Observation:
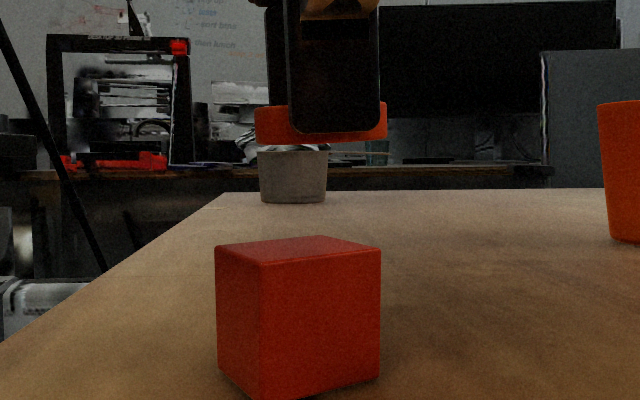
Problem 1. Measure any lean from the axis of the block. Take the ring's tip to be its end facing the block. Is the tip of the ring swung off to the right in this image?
Yes.

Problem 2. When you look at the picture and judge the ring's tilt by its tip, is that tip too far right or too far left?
The tip is too far right.

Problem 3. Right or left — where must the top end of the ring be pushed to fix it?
It must be pushed to the right.

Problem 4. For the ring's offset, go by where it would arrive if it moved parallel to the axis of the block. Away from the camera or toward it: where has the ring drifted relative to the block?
Away from it

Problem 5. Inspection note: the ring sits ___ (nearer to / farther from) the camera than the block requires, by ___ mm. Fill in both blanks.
Farther from, 21.5 mm

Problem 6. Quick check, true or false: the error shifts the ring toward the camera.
False

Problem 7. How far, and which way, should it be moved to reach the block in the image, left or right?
7.1 mm left

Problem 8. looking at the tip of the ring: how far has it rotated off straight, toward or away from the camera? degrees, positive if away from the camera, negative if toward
+3°

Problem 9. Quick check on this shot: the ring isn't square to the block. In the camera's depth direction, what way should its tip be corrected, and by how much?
Toward the camera, 3°
